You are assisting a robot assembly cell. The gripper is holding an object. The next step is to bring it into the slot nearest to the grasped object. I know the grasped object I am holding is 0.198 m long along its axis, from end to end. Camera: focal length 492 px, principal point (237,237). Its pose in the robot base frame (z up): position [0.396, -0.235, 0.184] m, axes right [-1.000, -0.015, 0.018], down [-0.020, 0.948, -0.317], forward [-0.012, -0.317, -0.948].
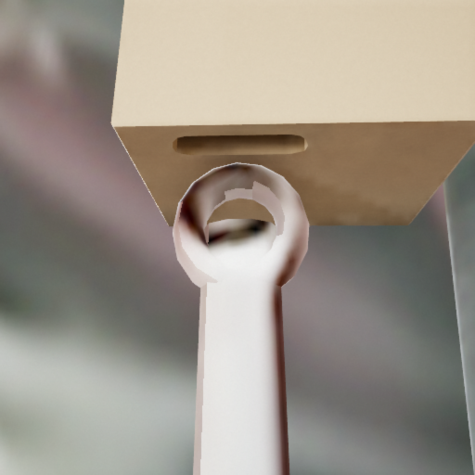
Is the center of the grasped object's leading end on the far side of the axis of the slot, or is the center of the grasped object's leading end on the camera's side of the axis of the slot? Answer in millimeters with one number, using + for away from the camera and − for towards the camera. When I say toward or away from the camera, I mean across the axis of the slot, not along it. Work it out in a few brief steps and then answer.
Leading end at (239,164), slot at (239,145)
Gap along the axis ≈ 2.6 mm
Pushed straight in, it lands at (239,153)
Its miss has a component of 8.3 px away from the camera
Scale that way ≈ 2.37 px/mm
Offset = 8.3 / 2.37 = 3.5 mm
=> +3.5
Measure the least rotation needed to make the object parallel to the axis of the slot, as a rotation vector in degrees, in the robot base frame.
[-10, 0, 0]
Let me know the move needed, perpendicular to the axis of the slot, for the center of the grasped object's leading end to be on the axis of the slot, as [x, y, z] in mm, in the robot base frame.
[0.1, 0.0, 3.5]
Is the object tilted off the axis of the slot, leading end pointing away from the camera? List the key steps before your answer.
If it were straight, the object would be seen about 63° from end-on
It's seen about 53° from end-on
Its tail end leans 63 - 53 = 10° towards the camera, so its leading end points away from the camera
=> yes
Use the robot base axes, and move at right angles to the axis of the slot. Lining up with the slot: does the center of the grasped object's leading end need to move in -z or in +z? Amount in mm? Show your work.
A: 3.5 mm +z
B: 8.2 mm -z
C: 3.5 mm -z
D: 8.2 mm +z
Move right ≈ 0.0 mm, along [-1.00, 0.00, 0.01]
Move away from the camera ≈ -3.5 mm, along [-0.01, 0.00, -1.00]
z: 0.0 × 0.01 + -3.5 × -1.0 = 3.5 mm
=> A
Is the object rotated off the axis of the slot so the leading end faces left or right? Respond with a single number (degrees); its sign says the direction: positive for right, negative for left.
-1
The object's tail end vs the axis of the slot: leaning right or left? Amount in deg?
right, 1 deg
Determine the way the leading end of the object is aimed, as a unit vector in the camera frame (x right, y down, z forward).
[0.00, -0.88, 0.48]
